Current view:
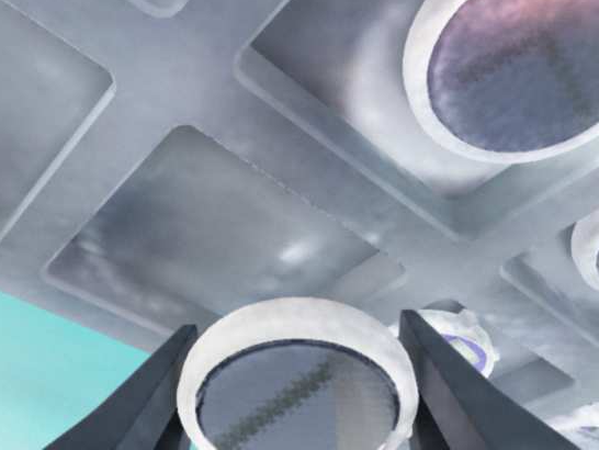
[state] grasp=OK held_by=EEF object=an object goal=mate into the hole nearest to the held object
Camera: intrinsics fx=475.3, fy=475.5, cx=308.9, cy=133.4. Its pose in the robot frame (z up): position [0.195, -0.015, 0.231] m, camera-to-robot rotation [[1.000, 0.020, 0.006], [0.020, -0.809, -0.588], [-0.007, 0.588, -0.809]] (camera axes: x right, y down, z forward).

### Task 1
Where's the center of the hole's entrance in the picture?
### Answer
(225, 276)

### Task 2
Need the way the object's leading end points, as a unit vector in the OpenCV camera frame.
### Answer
[-0.01, -0.40, 0.91]

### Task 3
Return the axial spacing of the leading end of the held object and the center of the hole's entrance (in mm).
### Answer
22.1 mm

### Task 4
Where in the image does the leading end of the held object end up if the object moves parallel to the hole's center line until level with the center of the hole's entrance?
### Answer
(300, 284)

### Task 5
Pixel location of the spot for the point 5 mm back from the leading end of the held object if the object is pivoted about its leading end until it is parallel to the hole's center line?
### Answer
(297, 403)

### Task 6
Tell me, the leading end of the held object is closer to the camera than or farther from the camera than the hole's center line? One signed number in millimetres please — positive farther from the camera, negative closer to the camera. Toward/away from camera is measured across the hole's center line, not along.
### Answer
1.0

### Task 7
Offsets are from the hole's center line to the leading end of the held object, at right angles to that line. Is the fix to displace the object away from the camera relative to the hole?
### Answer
No

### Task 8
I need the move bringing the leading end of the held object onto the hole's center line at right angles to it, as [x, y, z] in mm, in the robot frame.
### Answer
[-17.8, 2.8, 0.0]

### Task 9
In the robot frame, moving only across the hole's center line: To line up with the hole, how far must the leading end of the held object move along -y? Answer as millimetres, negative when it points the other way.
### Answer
-2.8

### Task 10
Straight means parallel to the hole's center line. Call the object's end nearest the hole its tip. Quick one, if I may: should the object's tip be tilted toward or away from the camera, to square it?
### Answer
Toward

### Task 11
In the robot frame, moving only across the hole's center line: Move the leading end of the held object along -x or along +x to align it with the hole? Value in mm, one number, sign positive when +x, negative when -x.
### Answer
-17.8

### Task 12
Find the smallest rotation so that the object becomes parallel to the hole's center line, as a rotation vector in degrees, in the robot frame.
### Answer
[12, -1, 0]
